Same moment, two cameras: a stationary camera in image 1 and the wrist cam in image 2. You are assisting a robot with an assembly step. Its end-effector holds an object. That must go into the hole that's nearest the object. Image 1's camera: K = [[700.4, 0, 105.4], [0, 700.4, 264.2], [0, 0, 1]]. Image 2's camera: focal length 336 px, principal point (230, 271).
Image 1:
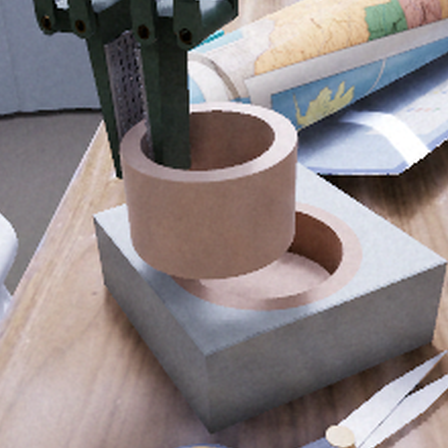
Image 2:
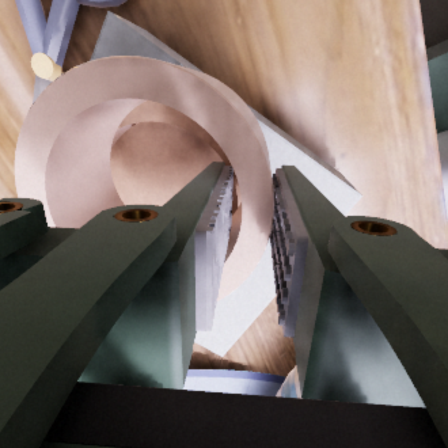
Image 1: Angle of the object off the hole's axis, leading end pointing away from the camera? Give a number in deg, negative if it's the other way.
0

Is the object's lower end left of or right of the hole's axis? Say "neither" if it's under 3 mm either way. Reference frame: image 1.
left

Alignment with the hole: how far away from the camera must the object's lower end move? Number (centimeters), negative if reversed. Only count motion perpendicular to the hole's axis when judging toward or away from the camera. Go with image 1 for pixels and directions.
1.21
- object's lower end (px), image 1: (211, 231)
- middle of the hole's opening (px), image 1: (259, 248)
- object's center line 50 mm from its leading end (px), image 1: (206, 138)
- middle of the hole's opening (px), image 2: (159, 207)
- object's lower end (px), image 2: (178, 173)
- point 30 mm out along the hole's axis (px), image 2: (142, 228)
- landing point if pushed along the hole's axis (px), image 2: (186, 164)
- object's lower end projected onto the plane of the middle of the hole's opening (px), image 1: (212, 263)

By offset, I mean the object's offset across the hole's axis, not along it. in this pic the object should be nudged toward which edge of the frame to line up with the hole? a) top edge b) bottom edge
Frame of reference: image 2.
b

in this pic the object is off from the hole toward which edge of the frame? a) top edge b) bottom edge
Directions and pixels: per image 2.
a
